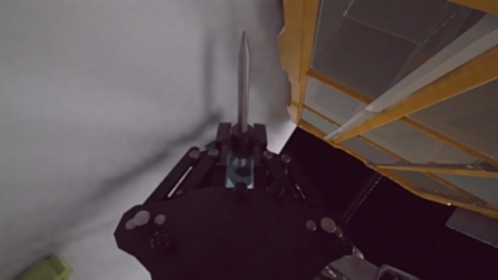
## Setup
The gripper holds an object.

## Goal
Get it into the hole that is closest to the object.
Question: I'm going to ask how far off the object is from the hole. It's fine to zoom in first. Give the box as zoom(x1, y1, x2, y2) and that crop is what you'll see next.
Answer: zoom(180, 100, 280, 200)
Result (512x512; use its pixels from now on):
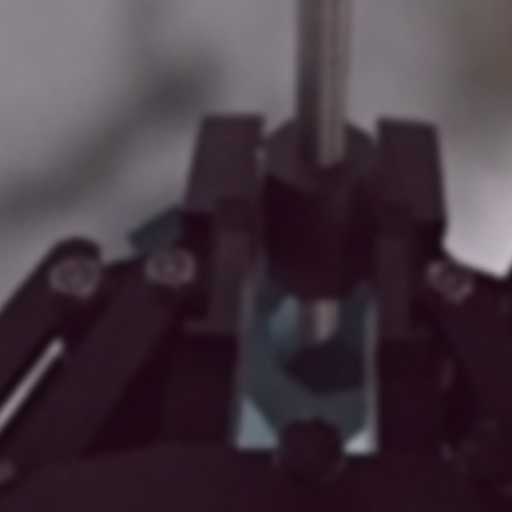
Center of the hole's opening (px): (331, 335)
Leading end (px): (315, 334)
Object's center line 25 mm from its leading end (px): (318, 210)
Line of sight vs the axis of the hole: 21°
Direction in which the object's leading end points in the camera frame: [-0.04, 0.73, 0.68]
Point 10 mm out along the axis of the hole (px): (332, 308)
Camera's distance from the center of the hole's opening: 13.7 cm
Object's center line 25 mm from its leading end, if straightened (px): (315, 259)
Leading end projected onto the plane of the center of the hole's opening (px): (315, 337)
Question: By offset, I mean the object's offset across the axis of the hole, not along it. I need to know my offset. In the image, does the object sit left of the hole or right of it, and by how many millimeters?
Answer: Left of it, 2.3 mm
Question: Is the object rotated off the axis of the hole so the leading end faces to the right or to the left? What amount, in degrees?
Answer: 0°
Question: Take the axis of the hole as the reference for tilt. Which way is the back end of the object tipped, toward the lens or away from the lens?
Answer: Away from the lens
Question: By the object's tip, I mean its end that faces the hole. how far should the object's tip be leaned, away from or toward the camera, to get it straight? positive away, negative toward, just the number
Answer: +18°
